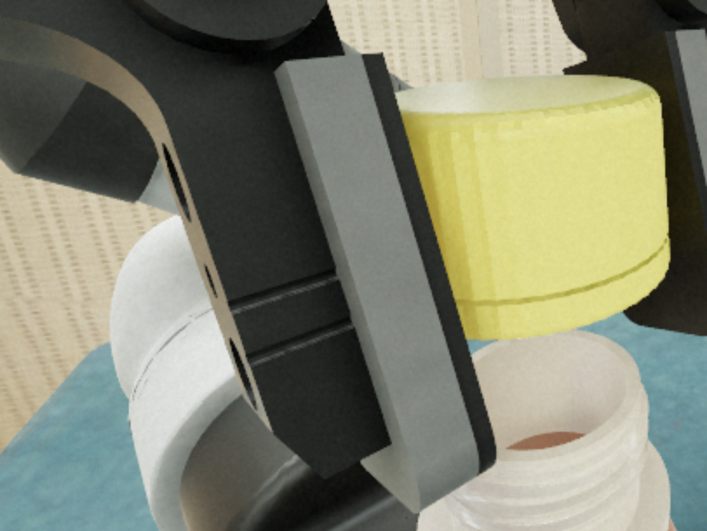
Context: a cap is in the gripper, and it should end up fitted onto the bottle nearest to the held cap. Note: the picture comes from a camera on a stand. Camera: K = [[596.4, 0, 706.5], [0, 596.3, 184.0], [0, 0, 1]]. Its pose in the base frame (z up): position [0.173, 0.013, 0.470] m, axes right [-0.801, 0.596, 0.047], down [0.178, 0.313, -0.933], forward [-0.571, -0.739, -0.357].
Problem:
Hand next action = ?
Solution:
Swing the cap's top 3 degrees right and 5 degrees to the near side, pivoting on its bottom. Then push it straight on.
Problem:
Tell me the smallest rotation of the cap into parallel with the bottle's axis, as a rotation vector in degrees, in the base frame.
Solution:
[-5, -1, 0]
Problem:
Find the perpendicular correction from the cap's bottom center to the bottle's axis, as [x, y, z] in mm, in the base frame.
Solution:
[0.3, -0.2, 0.0]
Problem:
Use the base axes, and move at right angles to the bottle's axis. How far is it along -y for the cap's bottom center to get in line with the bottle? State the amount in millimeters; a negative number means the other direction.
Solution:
0.2
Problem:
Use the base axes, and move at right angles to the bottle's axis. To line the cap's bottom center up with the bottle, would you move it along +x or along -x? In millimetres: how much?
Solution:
0.3 mm +x
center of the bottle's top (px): (543, 384)
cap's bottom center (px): (538, 272)
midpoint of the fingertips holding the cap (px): (564, 325)
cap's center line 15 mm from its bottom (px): (524, 148)
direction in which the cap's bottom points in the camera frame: [0.02, 0.95, 0.30]
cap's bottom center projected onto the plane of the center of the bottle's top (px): (545, 385)
